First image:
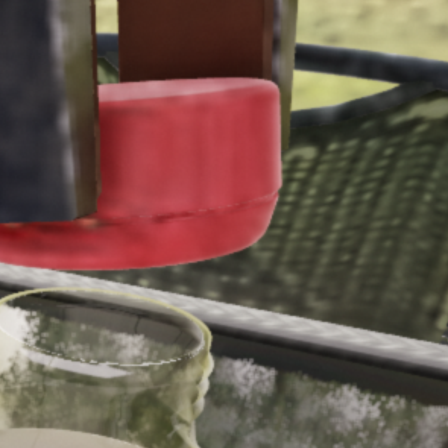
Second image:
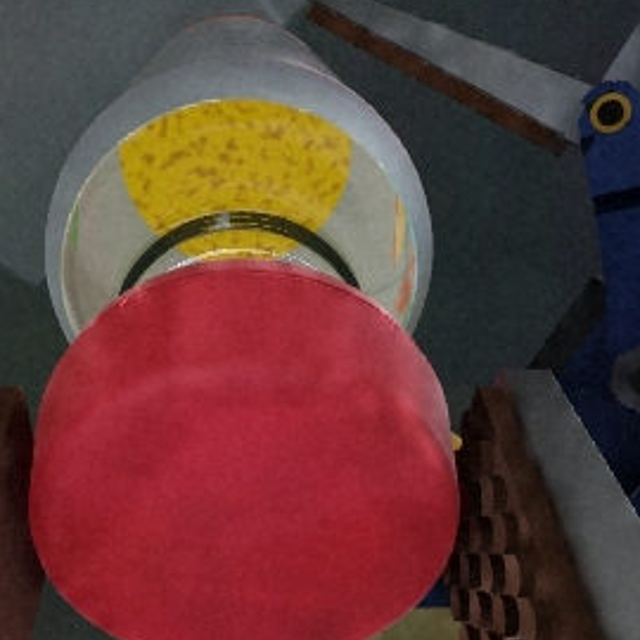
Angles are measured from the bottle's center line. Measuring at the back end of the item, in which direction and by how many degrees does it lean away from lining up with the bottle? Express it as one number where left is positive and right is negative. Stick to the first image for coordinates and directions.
+8°
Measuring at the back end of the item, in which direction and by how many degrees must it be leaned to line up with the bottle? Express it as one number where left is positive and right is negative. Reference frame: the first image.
-8°
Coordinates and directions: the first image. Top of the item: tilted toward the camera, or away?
Away
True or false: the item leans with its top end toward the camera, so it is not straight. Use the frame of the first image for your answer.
False
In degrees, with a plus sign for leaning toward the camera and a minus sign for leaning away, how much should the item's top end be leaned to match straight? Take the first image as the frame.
+4°
